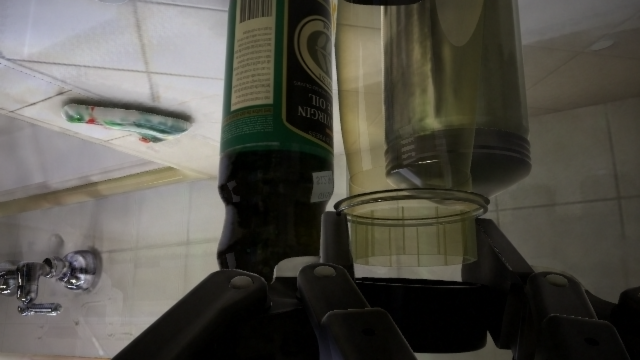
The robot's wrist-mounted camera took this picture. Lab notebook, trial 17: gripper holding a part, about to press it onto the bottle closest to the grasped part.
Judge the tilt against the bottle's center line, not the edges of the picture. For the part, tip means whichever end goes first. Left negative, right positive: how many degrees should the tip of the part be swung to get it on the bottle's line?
-4°
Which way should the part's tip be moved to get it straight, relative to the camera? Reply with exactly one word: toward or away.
away
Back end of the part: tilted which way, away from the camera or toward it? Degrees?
Away from the camera, 7°
